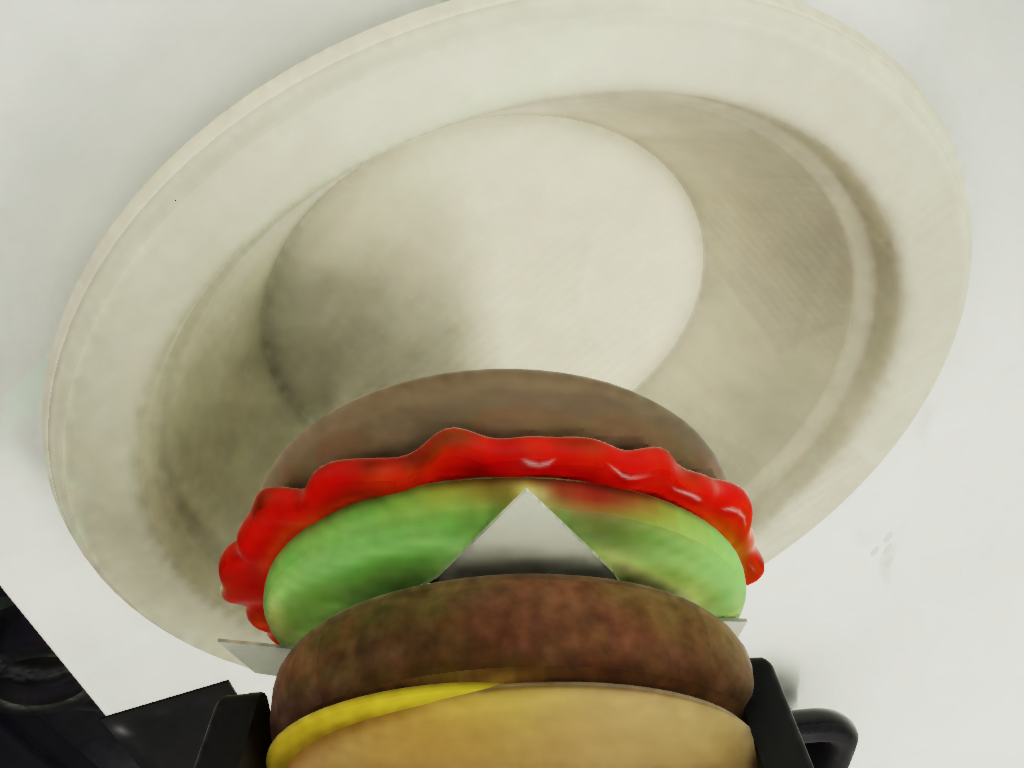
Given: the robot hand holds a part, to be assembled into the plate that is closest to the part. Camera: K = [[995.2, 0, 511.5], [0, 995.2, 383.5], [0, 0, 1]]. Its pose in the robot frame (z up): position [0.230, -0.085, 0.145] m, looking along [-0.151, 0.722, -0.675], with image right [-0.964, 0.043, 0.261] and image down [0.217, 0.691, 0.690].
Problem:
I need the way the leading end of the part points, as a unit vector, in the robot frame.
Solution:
[-0.23, -0.12, -0.97]
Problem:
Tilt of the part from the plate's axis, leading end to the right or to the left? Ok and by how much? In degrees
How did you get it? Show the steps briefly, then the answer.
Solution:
Leading end at x=493, y=493
30 mm back along its center line: x=498, y=670
If it were straight, that would be at x=544, y=652
The difference has a component of 50.4 px to the left
At about 6.87 px/mm, that's 50.4 / 6.87 = 7.3 mm
Its tail end leans asin(7.3 / 30) = 14° that way, so its leading end points to the right
So: 14° right
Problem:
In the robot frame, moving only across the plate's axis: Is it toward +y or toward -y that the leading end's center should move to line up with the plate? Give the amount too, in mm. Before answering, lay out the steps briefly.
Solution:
Move to the right ≈ 13.3 mm, along [-0.98, -0.18, 0.00]
Move further from the camera ≈ 3.1 mm, along [-0.18, 0.98, 0.00]
y: 13.3 × -0.18 + 3.1 × 0.98 = 0.6 mm
So: 0.6 mm +y
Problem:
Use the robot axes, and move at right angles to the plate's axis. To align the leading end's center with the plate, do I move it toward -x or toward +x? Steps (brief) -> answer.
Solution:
Move to the right ≈ 13.3 mm, along [-0.98, -0.18, 0.00]
Move further from the camera ≈ 3.1 mm, along [-0.18, 0.98, 0.00]
x: 13.3 × -0.98 + 3.1 × -0.18 = -13.6 mm
So: -x
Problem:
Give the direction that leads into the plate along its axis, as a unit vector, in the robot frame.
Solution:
[0.00, 0.00, -1.00]
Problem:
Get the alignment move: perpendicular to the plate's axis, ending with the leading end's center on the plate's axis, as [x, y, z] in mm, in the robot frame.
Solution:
[-13.6, 0.6, 0.0]
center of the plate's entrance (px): x=555, y=434
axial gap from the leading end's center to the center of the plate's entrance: 9.8 mm
